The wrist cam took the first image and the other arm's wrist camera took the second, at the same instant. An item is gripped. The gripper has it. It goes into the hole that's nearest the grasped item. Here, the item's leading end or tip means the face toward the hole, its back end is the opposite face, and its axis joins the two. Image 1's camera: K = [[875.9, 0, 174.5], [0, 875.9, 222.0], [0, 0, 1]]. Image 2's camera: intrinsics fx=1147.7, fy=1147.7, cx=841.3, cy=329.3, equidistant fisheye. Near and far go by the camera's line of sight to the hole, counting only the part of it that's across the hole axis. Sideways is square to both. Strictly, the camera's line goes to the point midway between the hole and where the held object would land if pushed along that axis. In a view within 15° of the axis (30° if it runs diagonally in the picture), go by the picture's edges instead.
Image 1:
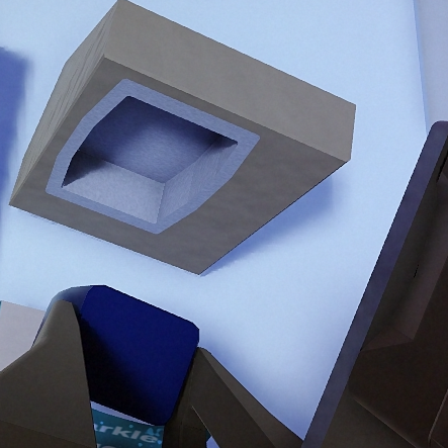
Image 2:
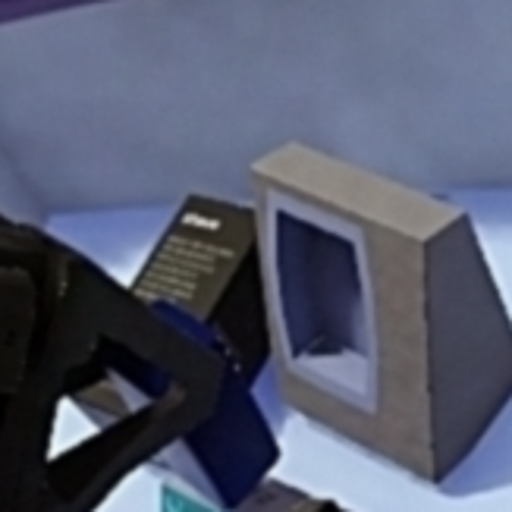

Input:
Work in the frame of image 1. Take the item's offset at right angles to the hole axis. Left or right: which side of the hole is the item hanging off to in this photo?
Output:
right
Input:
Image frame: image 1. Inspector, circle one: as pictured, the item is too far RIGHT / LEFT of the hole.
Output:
Right
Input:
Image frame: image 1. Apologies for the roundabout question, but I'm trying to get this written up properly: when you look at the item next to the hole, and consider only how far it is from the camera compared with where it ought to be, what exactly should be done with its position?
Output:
Move it farther from the camera
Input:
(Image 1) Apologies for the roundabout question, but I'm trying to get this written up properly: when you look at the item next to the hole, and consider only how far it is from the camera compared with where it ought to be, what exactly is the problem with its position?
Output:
It's too close to the camera
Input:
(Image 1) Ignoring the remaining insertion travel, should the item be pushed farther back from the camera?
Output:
Yes.
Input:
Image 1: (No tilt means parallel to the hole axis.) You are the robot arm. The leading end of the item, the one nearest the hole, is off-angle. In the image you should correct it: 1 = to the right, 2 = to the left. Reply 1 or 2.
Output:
2
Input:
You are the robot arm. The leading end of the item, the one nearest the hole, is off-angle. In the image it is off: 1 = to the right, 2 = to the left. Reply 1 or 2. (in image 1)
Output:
1
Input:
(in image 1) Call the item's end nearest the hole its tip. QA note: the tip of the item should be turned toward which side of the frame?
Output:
Left
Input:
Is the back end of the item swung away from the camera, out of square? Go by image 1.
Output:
Yes
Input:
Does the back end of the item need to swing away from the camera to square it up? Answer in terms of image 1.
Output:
No
